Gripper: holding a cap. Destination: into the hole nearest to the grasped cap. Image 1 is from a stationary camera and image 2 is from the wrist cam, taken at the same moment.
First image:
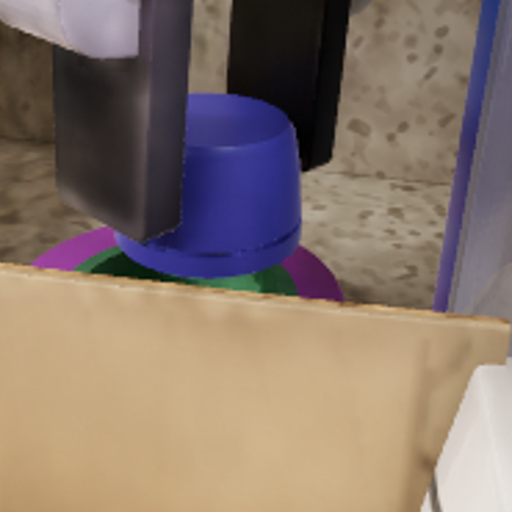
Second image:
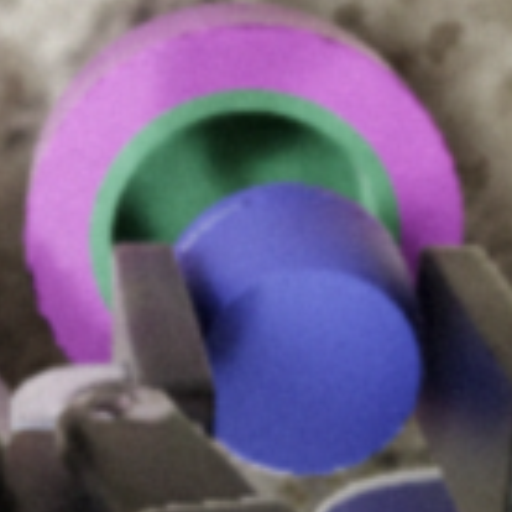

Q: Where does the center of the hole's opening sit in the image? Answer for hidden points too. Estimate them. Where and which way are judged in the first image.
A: (180, 291)
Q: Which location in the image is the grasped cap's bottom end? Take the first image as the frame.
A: (209, 234)
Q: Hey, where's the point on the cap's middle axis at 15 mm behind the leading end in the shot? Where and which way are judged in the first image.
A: (211, 154)
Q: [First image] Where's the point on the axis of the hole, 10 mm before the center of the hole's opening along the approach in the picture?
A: (181, 243)
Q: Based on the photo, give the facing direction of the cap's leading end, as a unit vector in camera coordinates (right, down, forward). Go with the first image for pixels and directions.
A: [-0.08, 0.91, 0.41]
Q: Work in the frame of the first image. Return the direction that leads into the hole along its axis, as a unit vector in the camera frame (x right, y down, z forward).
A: [-0.09, 0.91, 0.41]
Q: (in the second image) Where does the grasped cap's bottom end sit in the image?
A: (282, 298)
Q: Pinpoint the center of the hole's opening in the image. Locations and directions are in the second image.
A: (244, 239)
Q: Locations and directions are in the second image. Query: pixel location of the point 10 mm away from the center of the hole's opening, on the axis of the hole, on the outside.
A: (254, 267)
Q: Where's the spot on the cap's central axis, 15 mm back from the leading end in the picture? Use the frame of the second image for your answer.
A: (300, 349)
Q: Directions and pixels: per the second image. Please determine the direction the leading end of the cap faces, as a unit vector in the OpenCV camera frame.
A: [0.00, -0.25, 0.97]
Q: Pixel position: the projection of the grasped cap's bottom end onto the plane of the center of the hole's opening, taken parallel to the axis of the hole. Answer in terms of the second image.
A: (269, 263)
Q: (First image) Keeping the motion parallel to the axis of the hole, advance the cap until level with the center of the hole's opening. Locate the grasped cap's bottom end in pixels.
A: (208, 291)
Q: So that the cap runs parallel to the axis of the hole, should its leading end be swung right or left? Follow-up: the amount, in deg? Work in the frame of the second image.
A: 0°
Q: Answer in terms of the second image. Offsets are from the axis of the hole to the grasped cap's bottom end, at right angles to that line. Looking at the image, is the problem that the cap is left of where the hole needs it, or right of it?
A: It's right of it.
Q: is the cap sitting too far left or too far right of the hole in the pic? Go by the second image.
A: too far right
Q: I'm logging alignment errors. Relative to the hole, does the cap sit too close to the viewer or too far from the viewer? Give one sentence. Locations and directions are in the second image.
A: It sits too far from the viewer.
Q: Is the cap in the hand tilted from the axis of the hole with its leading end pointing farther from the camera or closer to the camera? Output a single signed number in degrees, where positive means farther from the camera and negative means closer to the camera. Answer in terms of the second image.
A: 0
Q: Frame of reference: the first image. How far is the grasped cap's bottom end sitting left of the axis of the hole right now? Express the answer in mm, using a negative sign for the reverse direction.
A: -4.9
